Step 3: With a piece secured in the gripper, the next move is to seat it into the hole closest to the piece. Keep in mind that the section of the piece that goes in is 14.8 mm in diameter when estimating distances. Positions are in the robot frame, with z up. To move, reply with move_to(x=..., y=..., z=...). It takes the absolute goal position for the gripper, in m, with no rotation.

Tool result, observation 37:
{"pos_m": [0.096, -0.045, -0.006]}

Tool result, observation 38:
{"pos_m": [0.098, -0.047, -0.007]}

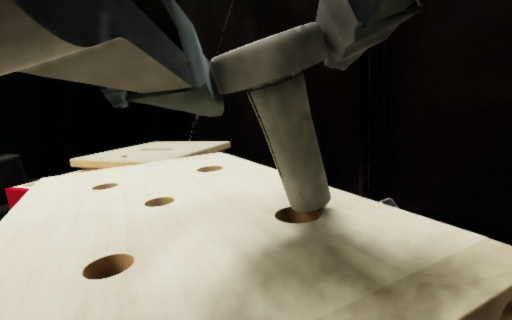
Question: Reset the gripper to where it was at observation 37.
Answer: move_to(x=0.096, y=-0.045, z=-0.006)
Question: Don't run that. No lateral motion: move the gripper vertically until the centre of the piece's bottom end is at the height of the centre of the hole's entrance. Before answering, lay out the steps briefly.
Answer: Now at [0.098, -0.047, -0.007]
Move by [0.000, 0.000, -0.003]
x: 0.098 + 0.000 = 0.098
y: -0.047 + 0.000 = -0.047
z: -0.007 - 0.003 = -0.010
Final answer: move_to(x=0.098, y=-0.047, z=-0.010)
